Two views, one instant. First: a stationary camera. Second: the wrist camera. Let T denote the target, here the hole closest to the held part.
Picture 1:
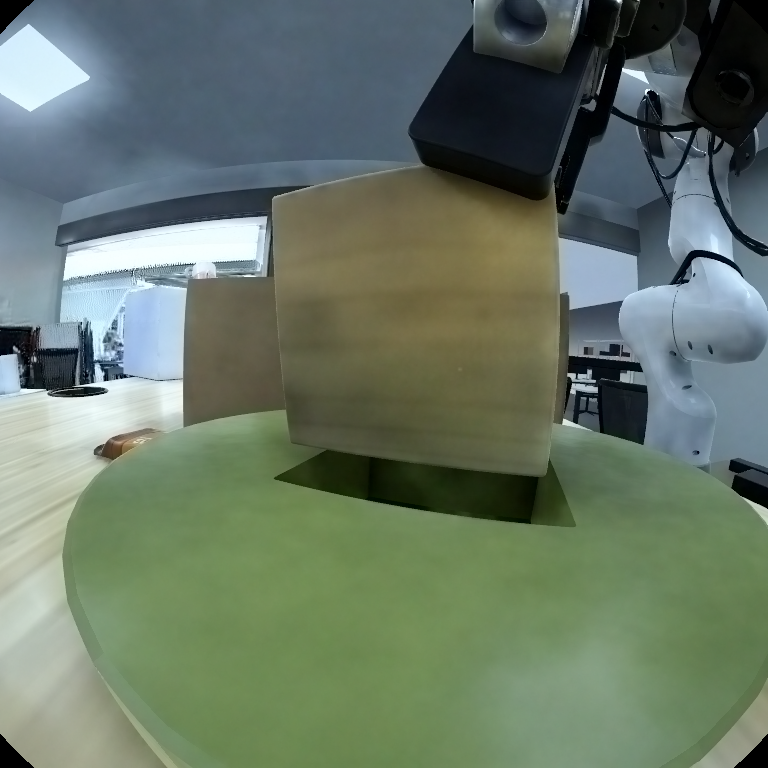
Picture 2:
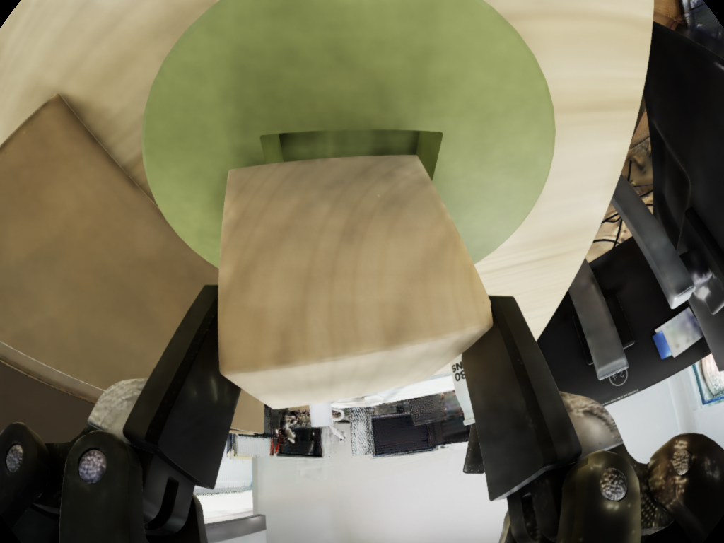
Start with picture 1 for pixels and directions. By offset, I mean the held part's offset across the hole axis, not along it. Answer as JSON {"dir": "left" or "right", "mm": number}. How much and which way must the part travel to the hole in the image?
{"dir": "right", "mm": 1}
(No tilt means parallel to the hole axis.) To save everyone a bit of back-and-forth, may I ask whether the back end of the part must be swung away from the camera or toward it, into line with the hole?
Away
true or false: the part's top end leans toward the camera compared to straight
true
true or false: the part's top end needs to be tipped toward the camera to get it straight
false
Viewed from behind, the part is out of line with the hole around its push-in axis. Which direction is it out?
Clockwise
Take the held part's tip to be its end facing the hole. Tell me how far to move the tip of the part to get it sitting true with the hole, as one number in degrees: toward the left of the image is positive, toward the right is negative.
3.8°
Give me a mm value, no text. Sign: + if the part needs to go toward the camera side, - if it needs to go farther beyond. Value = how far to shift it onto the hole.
9
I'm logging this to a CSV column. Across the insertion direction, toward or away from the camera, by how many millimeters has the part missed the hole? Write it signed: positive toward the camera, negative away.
-9
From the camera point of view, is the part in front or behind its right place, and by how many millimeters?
Behind, 9 mm
